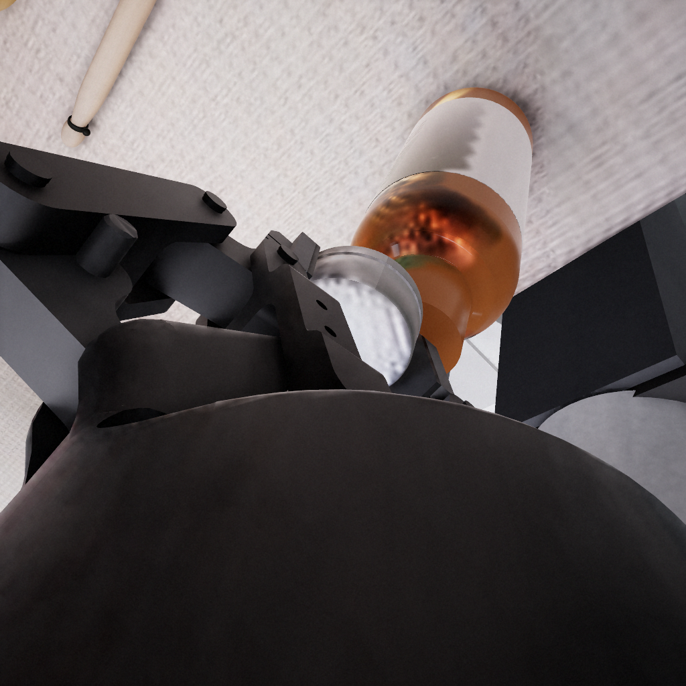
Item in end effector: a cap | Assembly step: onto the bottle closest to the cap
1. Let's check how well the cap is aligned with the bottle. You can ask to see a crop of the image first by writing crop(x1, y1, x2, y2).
crop(150, 130, 510, 490)
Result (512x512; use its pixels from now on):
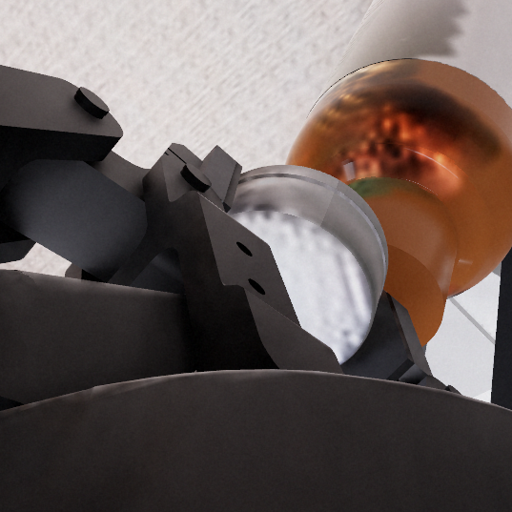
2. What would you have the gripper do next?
Swing the cap's back end 7 deg away from the viewer, pivoting on its leading end. Shift the cap 18.7 mm to the right and 10.4 mm away from the viewer. Then guide it straight on.
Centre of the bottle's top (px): [366, 302]
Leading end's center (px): [290, 254]
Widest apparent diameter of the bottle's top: 154 px
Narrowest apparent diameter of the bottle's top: 117 px
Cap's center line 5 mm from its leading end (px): [286, 266]
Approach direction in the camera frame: [0.25, -0.62, 0.74]
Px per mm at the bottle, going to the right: 4.5
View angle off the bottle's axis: 40 deg
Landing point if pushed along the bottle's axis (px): [296, 240]
